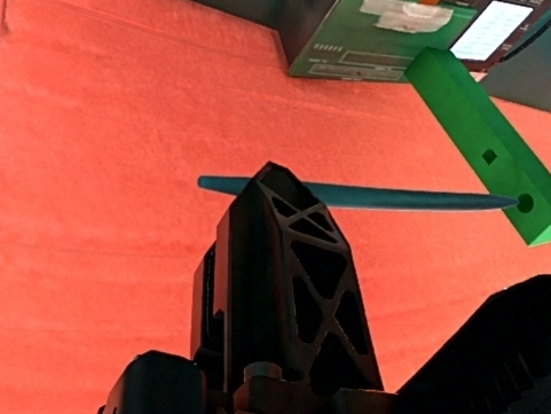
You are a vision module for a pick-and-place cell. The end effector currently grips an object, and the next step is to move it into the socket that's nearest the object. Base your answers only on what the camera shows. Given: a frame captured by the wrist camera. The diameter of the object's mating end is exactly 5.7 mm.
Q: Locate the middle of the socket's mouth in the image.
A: (524,203)
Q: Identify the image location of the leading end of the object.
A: (517,202)
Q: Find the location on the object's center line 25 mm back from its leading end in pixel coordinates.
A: (480,202)
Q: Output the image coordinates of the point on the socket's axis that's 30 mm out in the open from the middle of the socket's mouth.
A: (481,207)
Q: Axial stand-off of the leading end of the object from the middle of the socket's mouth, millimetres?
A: 5 mm
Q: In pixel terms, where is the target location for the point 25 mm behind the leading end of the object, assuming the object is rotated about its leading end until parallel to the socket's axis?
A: (481,205)
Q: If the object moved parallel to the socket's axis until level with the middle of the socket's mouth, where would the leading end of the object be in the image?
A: (524,201)
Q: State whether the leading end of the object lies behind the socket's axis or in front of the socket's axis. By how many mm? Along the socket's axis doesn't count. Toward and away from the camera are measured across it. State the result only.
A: 0 mm
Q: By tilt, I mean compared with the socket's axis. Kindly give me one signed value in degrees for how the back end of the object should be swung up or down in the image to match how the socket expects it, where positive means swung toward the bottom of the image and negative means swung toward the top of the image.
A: +3°
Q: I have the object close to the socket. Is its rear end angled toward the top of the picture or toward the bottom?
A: Top
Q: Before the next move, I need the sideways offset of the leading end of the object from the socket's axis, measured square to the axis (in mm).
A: 1
